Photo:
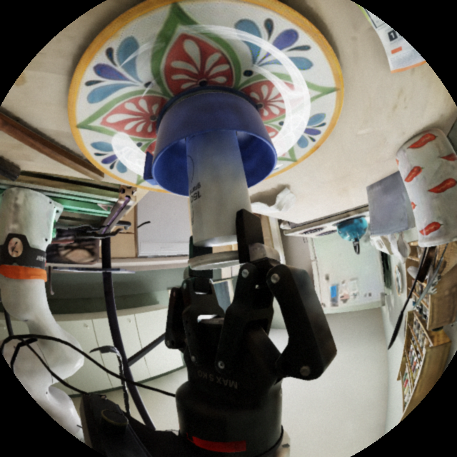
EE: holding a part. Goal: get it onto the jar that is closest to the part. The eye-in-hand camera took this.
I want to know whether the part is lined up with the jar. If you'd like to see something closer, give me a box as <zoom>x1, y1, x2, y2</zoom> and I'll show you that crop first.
<zoom>160, 190, 290, 320</zoom>
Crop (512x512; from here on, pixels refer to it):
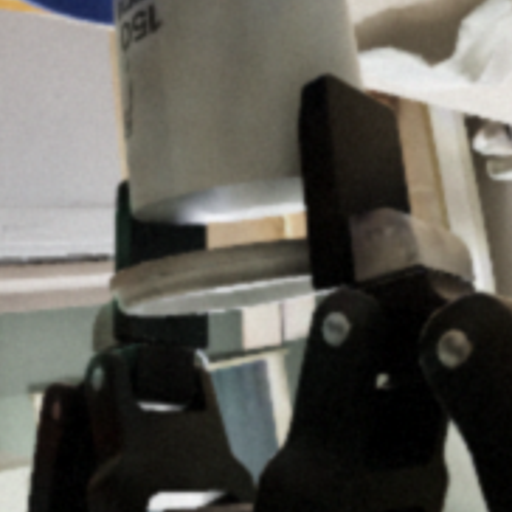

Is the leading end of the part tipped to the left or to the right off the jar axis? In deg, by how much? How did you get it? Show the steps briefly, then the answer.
Leading end at (241, 266)
10 mm back along its center line: (249, 318)
If it were straight, that would be at (248, 318)
The difference has a component of 0.7 px to the right
At about 5.35 px/mm, that's 0.7 / 5.35 = 0.1 mm
Its rear end leans asin(0.1 / 10) = 1° that way, so its leading end points to the left
=> Left, 1°

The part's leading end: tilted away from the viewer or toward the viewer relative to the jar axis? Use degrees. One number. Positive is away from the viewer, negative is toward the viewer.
5
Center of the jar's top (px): (257, 203)
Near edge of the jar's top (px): (257, 181)
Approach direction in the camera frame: [-0.13, -0.97, 0.21]
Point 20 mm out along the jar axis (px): (271, 304)
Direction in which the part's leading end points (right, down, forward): [-0.15, -0.95, 0.29]
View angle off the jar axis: 82°
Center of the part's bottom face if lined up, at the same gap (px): (265, 264)
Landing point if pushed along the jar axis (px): (233, 203)
